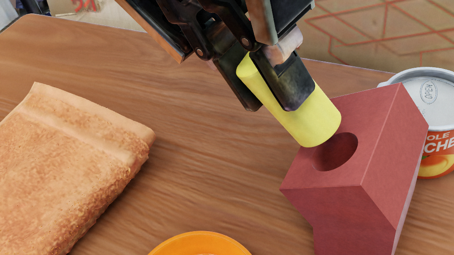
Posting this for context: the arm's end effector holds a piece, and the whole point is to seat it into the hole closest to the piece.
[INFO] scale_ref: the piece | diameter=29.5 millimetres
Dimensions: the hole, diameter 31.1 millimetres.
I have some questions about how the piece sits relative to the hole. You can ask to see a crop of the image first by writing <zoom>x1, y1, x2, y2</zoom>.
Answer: <zoom>300, 90, 400, 190</zoom>
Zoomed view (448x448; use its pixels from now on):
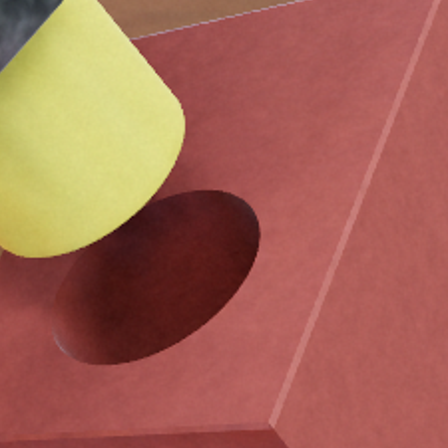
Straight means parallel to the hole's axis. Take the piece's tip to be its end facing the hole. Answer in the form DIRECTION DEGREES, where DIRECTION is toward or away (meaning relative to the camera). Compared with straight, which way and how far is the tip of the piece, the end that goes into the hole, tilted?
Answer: away 3.4
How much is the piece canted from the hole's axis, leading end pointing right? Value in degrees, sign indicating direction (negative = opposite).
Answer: 2.4
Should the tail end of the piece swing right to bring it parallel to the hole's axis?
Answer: Yes
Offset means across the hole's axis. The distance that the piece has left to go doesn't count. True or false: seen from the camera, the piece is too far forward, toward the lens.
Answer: False
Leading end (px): [84, 169]
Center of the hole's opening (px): [152, 275]
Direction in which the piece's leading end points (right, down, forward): [0.64, 0.63, 0.44]
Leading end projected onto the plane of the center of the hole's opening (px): [154, 259]
